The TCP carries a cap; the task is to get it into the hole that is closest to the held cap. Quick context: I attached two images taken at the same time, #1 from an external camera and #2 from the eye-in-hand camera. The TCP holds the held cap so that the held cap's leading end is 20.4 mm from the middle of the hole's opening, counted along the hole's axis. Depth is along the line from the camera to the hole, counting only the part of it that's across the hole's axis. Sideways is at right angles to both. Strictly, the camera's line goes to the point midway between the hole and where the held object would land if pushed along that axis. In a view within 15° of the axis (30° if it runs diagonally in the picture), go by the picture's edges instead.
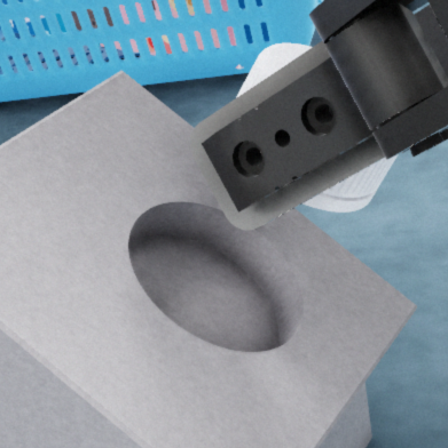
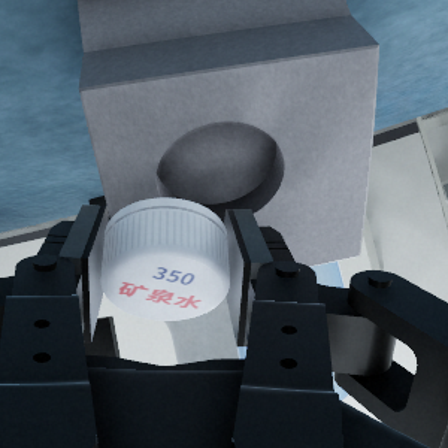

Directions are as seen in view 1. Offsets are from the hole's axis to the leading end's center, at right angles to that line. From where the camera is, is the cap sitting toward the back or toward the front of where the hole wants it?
back

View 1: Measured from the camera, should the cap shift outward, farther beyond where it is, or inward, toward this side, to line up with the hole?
Inward

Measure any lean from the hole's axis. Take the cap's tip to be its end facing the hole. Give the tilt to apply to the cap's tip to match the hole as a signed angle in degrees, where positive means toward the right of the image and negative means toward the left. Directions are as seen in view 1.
-5°

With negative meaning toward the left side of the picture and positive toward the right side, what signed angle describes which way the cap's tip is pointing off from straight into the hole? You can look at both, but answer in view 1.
+5°

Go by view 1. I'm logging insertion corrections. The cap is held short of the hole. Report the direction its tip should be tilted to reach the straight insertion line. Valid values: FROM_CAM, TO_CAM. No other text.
FROM_CAM

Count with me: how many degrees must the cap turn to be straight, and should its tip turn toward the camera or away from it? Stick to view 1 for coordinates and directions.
6 degrees, away from the camera.

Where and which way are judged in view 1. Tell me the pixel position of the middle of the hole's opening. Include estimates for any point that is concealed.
(218, 273)

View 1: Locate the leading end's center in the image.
(297, 159)

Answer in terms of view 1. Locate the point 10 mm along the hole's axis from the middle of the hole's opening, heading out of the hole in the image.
(241, 240)

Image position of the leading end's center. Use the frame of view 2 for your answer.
(166, 239)

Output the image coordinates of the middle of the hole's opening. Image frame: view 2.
(221, 176)

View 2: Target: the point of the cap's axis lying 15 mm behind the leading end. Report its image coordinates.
(165, 284)

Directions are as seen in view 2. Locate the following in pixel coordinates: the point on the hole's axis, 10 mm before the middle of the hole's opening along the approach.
(226, 198)

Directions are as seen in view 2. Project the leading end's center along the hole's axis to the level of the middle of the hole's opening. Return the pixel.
(160, 191)

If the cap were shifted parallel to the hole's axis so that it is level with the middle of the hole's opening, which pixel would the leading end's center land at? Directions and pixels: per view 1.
(249, 228)
